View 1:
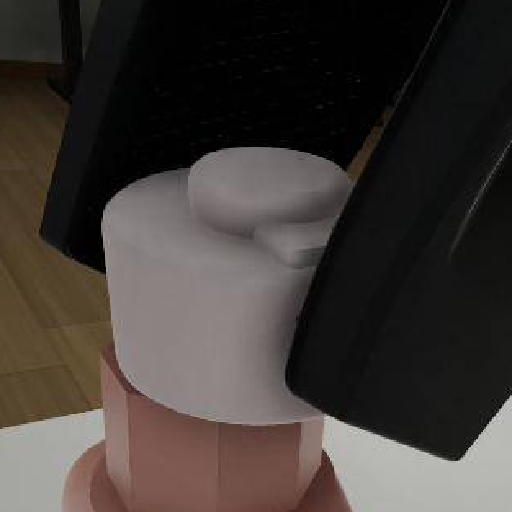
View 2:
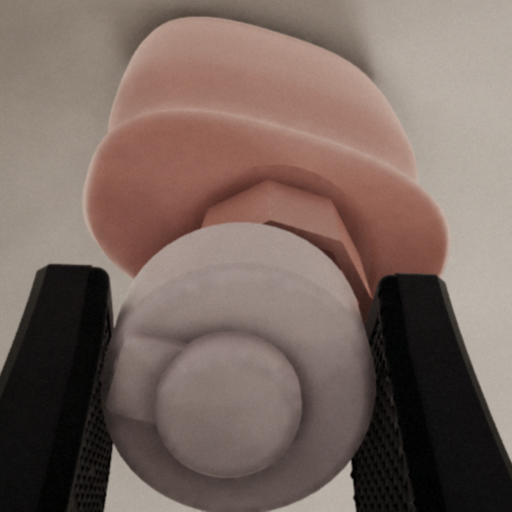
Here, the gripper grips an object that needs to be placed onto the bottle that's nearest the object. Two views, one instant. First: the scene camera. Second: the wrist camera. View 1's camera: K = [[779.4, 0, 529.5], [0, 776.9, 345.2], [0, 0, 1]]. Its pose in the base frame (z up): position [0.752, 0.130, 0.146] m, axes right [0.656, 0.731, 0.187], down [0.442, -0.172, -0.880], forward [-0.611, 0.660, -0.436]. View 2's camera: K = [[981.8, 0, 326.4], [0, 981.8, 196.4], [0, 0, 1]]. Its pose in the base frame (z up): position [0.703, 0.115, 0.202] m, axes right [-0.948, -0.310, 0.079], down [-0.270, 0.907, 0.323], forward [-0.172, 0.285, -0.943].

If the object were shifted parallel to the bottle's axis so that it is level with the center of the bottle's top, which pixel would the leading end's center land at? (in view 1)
[266, 361]
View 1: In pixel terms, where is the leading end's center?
[267, 352]
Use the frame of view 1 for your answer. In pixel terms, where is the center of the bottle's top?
[218, 352]
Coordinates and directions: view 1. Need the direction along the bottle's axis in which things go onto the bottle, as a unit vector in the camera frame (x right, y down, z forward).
[-0.19, 0.88, 0.44]
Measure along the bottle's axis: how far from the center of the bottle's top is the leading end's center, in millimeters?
1 mm
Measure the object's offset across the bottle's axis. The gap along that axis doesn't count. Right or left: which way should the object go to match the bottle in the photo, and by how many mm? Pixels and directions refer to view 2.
Right, 4 mm
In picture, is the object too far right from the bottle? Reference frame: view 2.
No
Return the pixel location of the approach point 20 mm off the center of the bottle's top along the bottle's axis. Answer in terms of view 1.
[221, 144]
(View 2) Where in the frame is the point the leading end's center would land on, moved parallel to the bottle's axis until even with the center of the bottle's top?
[241, 329]
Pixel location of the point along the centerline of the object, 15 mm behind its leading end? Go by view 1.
[267, 202]
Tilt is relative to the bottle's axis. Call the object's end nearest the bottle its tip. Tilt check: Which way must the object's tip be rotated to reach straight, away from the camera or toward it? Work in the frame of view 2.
The tip must be rotated 3° toward the camera.
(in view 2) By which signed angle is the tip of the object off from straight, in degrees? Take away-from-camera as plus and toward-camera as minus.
+3°
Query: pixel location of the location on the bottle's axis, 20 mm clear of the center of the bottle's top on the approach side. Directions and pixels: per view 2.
[286, 409]
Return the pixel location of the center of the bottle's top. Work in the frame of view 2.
[278, 309]
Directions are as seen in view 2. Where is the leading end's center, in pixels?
[241, 334]
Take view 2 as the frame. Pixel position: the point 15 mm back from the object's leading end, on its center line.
[239, 401]
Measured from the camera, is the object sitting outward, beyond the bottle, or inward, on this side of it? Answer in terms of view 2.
Outward
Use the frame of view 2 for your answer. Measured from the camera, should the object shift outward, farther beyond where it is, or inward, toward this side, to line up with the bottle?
Inward
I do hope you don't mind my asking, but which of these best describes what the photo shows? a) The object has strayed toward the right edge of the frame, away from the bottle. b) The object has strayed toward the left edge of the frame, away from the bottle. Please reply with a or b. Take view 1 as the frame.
a
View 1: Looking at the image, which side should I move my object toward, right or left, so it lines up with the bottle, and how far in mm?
Left, 4 mm
